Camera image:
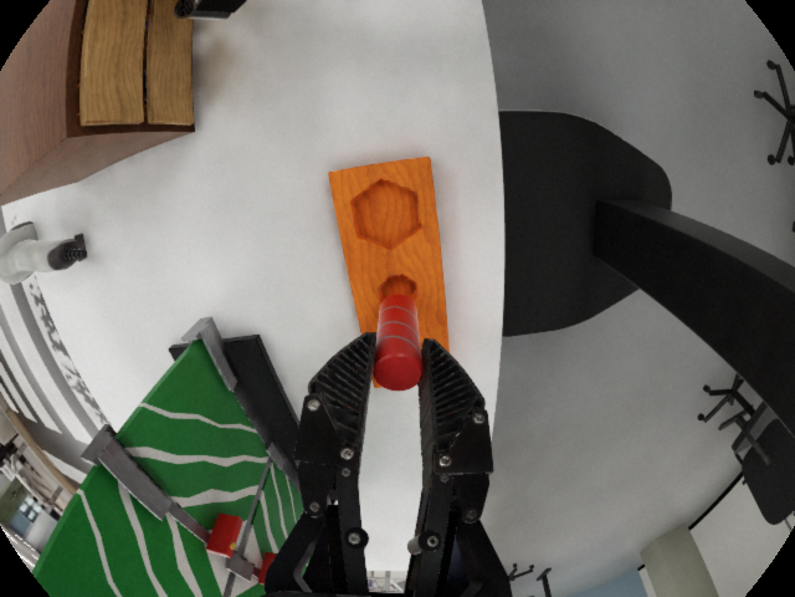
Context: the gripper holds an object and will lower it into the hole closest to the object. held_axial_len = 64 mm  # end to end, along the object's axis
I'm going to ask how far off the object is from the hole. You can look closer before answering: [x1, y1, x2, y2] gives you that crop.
[310, 260, 450, 400]
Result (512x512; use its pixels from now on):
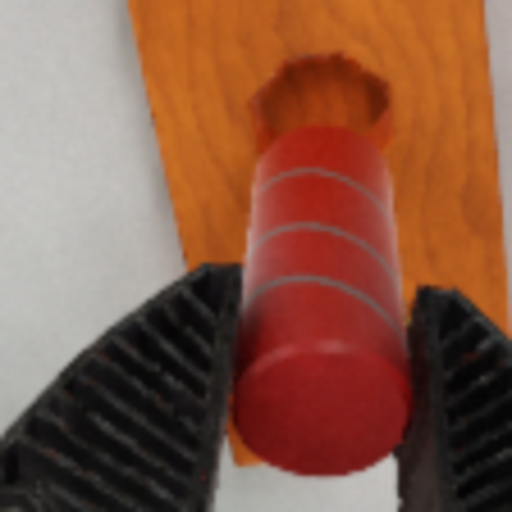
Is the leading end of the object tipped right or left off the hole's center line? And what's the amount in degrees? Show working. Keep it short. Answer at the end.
Leading end at (322, 182)
50 mm back along its center line: (322, 353)
If it were straight, that would be at (319, 346)
The difference has a component of 2.3 px right
At about 7.16 px/mm, that's 2.3 / 7.16 = 0.3 mm
Its tail end leans asin(0.3 / 50) = 0° that way
Final answer: 0°
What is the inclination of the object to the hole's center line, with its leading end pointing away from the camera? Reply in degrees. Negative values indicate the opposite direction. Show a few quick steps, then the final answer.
If it were straight, the object would be seen about 27° from end-on
It's seen about 29° from end-on
Its tail end leans 29 - 27 = 2° away from the camera, so its leading end points towards the camera
Final answer: -2
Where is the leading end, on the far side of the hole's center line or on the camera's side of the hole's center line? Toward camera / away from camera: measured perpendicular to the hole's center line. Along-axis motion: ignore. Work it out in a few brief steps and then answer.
Leading end at (322, 182), hole at (323, 119)
Gap along the axis ≈ 20.9 mm
Pushed straight in, it lands at (323, 132)
Its miss has a component of 13.0 px away from the camera
Scale that way ≈ 4.68 px/mm
Offset = 13.0 / 4.68 = 2.8 mm
Final answer: far side
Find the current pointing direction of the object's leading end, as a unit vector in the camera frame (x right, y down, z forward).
[0.00, -0.45, 0.89]
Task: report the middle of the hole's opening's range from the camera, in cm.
22.3 cm
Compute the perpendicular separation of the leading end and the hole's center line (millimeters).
2.8
